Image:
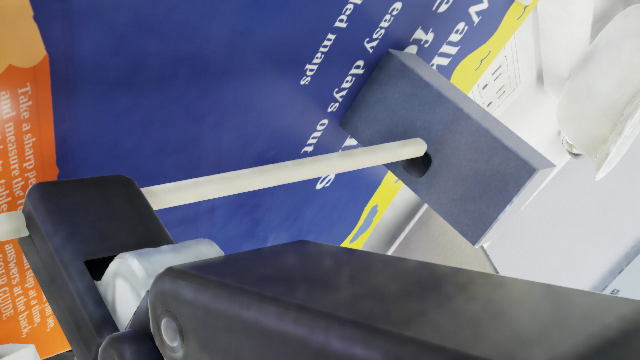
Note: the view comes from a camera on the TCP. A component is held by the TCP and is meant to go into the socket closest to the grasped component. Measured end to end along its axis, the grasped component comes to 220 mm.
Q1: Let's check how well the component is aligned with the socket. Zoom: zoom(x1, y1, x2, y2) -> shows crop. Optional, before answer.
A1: zoom(380, 80, 510, 210)
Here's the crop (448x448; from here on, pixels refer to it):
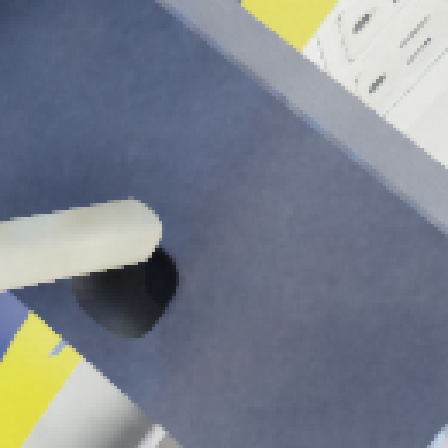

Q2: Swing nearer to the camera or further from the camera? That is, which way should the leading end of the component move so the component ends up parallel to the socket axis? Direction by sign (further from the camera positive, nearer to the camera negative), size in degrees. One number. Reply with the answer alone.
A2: 10

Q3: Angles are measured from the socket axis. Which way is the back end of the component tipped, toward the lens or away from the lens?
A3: Away from the lens

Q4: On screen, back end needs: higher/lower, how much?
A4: Higher, 3°

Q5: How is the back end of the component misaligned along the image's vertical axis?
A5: Tilted down

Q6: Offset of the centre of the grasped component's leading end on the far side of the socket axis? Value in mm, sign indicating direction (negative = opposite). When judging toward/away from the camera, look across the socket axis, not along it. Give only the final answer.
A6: -5.5

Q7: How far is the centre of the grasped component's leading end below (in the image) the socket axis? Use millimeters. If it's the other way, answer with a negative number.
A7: -4.7
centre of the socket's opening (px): [124, 281]
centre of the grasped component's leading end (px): [137, 230]
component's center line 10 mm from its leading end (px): [74, 242]
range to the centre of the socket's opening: 23.1 cm
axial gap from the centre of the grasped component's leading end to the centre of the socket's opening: 7.9 mm
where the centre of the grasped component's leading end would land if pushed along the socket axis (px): [172, 227]
